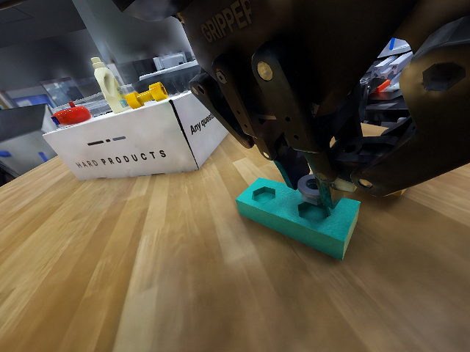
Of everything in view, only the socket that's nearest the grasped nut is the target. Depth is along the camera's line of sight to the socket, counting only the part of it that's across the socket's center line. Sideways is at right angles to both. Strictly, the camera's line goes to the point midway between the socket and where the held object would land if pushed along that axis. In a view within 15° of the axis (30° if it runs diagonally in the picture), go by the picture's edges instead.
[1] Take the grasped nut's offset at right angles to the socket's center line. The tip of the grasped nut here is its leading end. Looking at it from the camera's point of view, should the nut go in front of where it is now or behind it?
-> front
